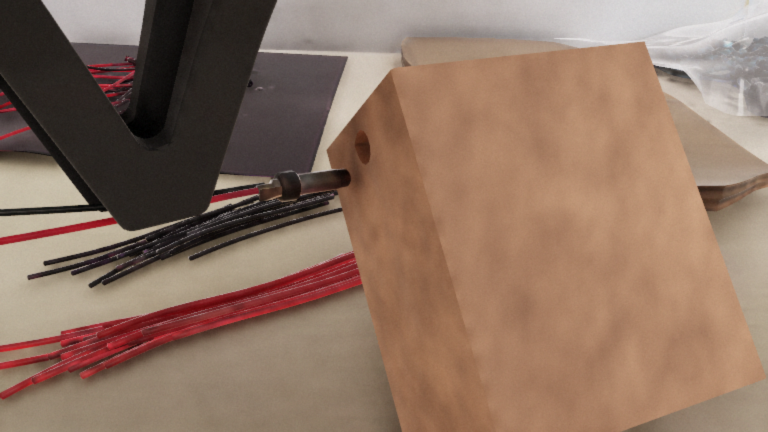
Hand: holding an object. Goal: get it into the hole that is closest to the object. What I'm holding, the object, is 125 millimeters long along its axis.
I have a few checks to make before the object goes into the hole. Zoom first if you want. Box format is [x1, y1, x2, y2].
[200, 90, 430, 320]
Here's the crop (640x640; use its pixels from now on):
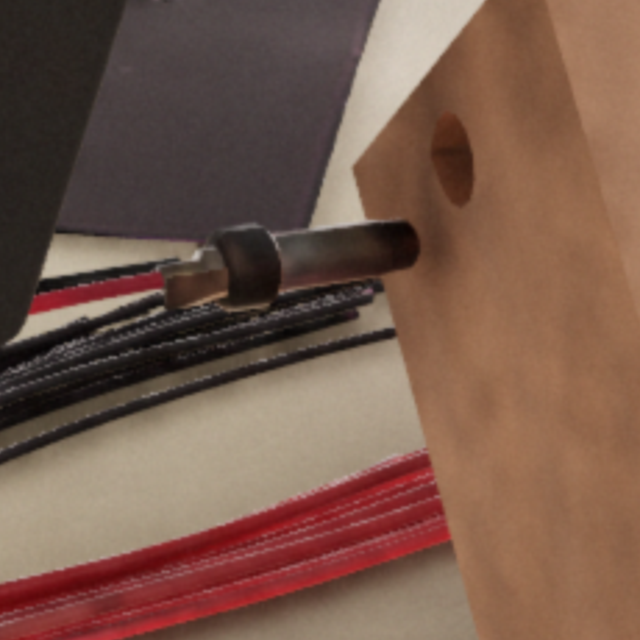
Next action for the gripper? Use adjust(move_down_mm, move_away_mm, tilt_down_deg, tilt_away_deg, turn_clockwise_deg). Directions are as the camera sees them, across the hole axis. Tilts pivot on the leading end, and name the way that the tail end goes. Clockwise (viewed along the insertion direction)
adjust(-5.3, -5.8, 1, 6, 0)
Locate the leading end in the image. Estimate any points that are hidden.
(412, 242)
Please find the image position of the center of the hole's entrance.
(451, 158)
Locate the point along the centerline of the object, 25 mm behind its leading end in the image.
(70, 293)
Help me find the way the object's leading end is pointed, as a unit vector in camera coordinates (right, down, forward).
[0.86, -0.16, 0.49]
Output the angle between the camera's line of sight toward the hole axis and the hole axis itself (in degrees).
67.1 degrees
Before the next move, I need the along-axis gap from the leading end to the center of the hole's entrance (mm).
1 mm
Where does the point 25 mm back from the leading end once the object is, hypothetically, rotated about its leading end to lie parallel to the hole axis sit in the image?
(61, 301)
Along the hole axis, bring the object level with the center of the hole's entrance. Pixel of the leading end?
(431, 239)
